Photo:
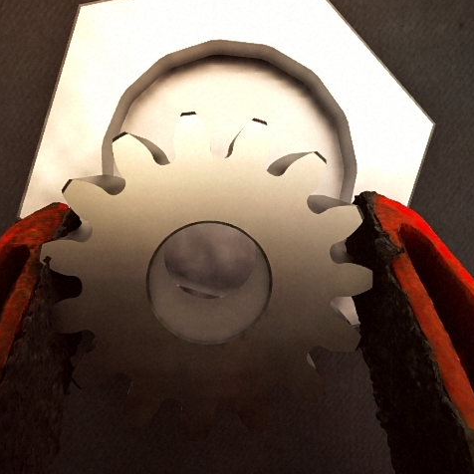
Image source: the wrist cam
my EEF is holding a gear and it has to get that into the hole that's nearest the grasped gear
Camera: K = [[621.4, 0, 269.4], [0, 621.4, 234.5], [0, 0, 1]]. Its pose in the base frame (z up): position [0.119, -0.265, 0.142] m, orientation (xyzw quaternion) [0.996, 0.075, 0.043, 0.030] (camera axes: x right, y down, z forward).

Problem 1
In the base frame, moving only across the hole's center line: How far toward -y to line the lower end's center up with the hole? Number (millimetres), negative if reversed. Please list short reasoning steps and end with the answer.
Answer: Move to the right ≈ 3.5 mm, along [0.99, 0.15, 0.00]
Move toward the bottom of the picture ≈ -14.0 mm, along [0.15, -0.99, 0.00]
y: 3.5 × 0.15 + -14.0 × -0.99 = 14.4 mm
=> -14.4
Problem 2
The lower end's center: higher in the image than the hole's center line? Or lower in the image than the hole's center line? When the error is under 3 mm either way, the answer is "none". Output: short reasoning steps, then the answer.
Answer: Lower end at [210, 253], hole at [230, 169]
Gap along the axis ≈ 4.9 mm
Pushed straight in, it lands at [210, 250]
Its miss has a component of 81.2 px toward the bottom of the picture
Scale that way ≈ 5.79 px/mm
Offset = 81.2 / 5.79 = 14.0 mm
=> Lower
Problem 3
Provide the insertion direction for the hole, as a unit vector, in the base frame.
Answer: [0.00, 0.00, -1.00]
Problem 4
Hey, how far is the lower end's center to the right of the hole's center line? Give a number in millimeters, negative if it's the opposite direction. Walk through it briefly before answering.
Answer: Lower end at [210, 253], hole at [230, 169]
Gap along the axis ≈ 4.9 mm
Pushed straight in, it lands at [210, 250]
Its miss has a component of 20.6 px to the left
Scale that way ≈ 5.81 px/mm
Offset = 20.6 / 5.81 = 3.5 mm
=> -3.5
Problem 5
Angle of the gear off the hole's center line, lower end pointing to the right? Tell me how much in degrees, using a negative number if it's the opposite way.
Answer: -1
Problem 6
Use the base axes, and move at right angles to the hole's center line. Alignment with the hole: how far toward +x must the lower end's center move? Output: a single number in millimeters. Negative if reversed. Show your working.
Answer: Move to the right ≈ 3.5 mm, along [0.99, 0.15, 0.00]
Move toward the bottom of the picture ≈ -14.0 mm, along [0.15, -0.99, 0.00]
x: 3.5 × 0.99 + -14.0 × 0.15 = 1.4 mm
=> +1.4
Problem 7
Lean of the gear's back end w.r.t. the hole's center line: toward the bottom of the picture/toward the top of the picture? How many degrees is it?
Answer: Down, 3°
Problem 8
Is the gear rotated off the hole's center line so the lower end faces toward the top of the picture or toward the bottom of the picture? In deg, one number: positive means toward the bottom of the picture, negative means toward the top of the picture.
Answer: -3
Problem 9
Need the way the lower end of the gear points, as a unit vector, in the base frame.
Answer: [-0.02, 0.05, -1.00]
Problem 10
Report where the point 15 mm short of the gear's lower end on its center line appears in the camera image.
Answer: [209, 269]
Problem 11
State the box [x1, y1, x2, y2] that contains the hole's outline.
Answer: [102, 39, 357, 295]
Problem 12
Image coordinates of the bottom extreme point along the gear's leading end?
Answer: [211, 377]
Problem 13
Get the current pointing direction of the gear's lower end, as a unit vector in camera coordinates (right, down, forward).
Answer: [-0.09, -0.12, 0.99]
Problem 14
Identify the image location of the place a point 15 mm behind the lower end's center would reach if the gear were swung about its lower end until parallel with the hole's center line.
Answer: [208, 263]
